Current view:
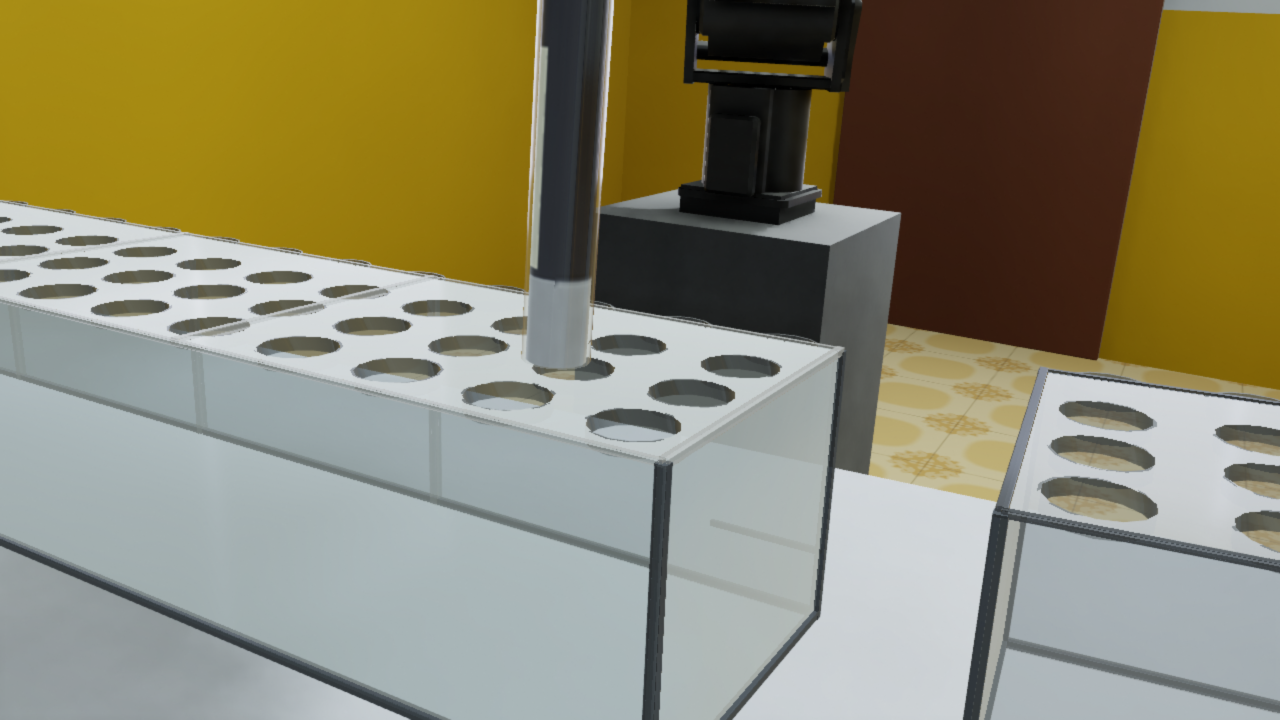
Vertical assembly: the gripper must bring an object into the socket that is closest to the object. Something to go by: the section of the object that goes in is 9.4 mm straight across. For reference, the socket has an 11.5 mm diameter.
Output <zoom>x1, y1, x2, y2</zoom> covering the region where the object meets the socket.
<zoom>270, 100, 700, 530</zoom>
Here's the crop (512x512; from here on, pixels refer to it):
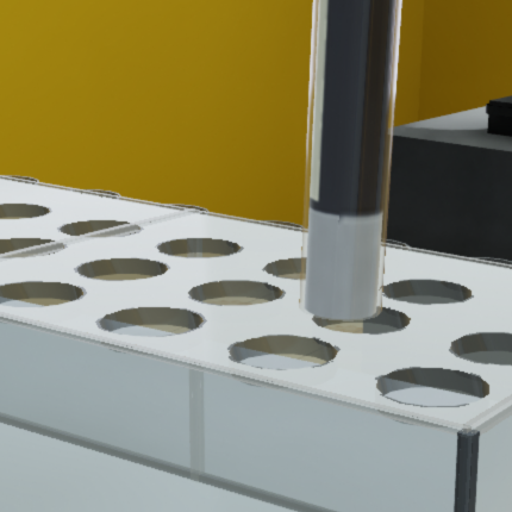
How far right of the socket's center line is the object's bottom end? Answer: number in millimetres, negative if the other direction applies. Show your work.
Bottom at (340, 308), socket at (361, 320)
Gap along the axis ≈ 2.6 mm
Pushed straight in, it lands at (339, 330)
Its miss has a component of 21.8 px left
Scale that way ≈ 8.54 px/mm
Offset = 21.8 / 8.54 = 2.6 mm
=> -2.6
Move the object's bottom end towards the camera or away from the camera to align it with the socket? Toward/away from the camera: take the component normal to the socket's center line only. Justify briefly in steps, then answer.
Bottom at (340, 308), socket at (361, 320)
Gap along the axis ≈ 2.6 mm
Pushed straight in, it lands at (339, 330)
Its miss has a component of 10.9 px towards the camera
Scale that way ≈ 2.56 px/mm
Offset = 10.9 / 2.56 = 4.3 mm
=> away
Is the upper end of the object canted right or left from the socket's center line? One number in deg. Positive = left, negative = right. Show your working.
Bottom at (340, 308)
30 mm back along its center line: (354, 44)
If it were straight, that would be at (349, 44)
The difference has a component of 5.2 px right
At about 9.26 px/mm, that's 5.2 / 9.26 = 0.6 mm
Its upper end leans asin(0.6 / 30) = 1° that way, so its bottom points left
=> -1
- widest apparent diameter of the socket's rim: 98 px
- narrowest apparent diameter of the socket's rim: 29 px
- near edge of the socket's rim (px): (361, 335)
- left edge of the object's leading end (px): (298, 306)
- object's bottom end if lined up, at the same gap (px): (362, 299)
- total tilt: 1 degree
